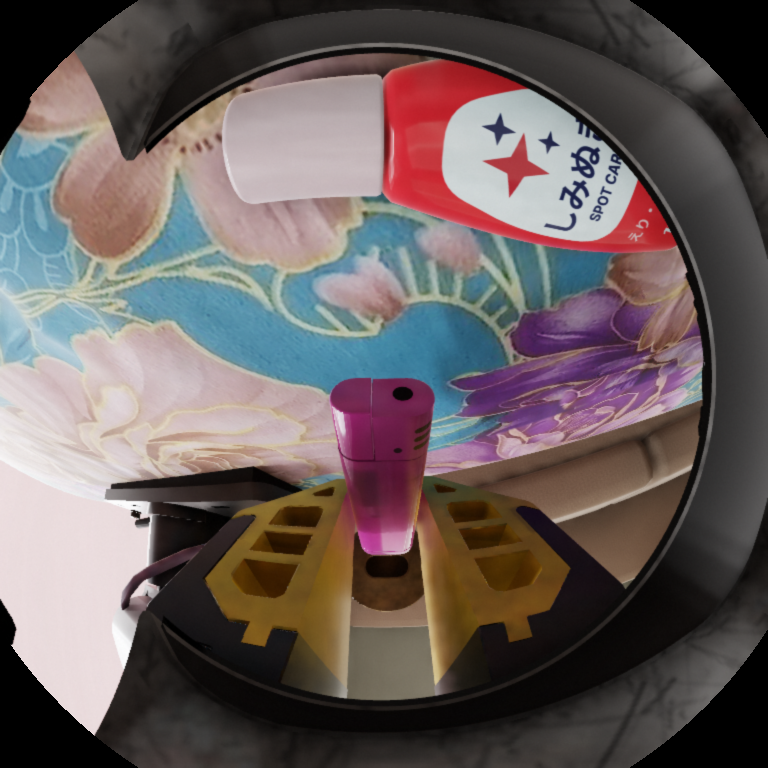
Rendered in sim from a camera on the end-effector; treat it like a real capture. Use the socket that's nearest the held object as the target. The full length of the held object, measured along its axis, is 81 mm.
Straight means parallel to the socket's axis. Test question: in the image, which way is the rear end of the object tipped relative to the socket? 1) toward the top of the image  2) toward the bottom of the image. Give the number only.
1
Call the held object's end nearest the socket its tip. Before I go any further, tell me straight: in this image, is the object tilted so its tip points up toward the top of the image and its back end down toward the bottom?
No
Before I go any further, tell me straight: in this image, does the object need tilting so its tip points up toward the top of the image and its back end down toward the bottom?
Yes
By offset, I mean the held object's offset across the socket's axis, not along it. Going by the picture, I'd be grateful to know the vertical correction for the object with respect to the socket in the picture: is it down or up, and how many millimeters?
Down, 9.9 mm
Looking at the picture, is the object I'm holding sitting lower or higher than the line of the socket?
higher
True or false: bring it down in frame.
True
